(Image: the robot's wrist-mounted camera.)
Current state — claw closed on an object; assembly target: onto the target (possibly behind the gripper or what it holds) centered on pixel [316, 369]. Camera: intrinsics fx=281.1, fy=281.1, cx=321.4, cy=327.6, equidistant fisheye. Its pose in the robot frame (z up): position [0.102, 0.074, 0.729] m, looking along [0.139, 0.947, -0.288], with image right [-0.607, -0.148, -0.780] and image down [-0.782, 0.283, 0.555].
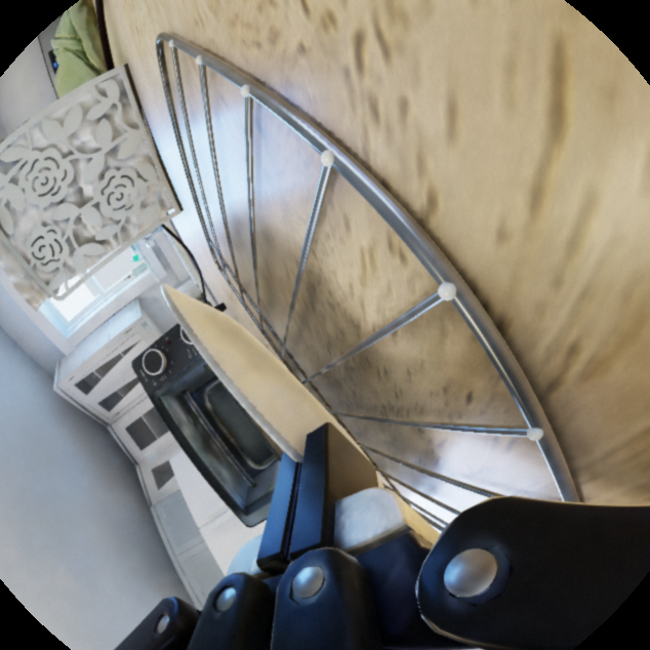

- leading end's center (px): [299, 395]
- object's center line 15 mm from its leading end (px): [278, 415]
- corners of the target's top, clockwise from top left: [149, 30], [600, 617], [388, 496], [214, 264]
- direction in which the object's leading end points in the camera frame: [0.71, -0.64, 0.30]
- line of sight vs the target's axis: 79 deg
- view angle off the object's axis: 85 deg
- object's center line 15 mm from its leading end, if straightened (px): [276, 412]
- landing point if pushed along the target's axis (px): [314, 384]
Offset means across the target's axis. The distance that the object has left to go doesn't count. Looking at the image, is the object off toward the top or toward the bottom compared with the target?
It's off toward the bottom of the image.
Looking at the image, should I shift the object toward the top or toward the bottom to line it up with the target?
Shift it toward the top of the image.
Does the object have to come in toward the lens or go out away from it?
in
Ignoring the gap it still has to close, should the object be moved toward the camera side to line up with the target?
Yes
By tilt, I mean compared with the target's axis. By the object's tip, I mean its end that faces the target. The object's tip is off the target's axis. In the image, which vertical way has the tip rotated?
Up
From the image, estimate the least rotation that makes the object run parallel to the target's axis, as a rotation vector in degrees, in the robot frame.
[0, 6, 0]
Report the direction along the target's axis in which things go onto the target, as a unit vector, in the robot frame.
[0.00, 0.00, -1.00]
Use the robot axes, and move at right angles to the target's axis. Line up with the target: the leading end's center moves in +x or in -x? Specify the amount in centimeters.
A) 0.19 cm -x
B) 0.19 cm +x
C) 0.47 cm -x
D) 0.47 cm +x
D
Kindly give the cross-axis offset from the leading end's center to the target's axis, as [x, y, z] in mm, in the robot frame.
[4.7, -28.8, 0.0]
